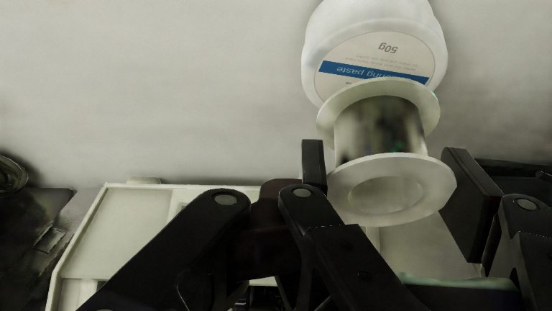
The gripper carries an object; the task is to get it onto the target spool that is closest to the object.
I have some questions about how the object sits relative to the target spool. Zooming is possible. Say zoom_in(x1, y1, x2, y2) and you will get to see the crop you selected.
zoom_in(210, 0, 490, 280)
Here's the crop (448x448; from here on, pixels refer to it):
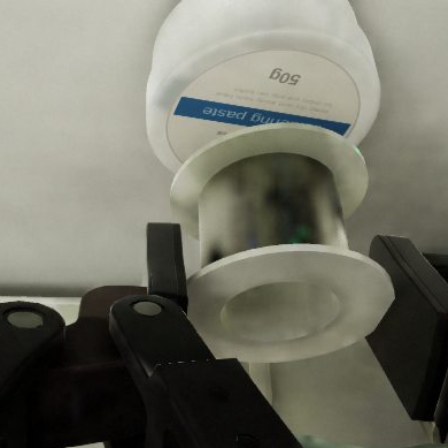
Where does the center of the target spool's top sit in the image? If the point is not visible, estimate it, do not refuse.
(260,122)
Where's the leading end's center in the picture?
(266,191)
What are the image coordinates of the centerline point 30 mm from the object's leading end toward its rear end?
(277,303)
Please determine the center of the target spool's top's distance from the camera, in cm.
20.4 cm
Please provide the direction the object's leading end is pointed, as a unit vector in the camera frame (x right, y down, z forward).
[0.04, -0.81, 0.59]
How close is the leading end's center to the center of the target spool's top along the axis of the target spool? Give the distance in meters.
0.0302 m
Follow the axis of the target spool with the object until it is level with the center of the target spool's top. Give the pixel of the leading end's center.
(255,100)
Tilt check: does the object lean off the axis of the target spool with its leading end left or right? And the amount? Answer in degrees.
0°
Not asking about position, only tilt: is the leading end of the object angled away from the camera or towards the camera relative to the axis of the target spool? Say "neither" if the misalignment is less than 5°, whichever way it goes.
neither
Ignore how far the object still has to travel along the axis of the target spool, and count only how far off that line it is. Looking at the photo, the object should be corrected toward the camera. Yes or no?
No
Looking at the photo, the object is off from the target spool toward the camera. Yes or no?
Yes
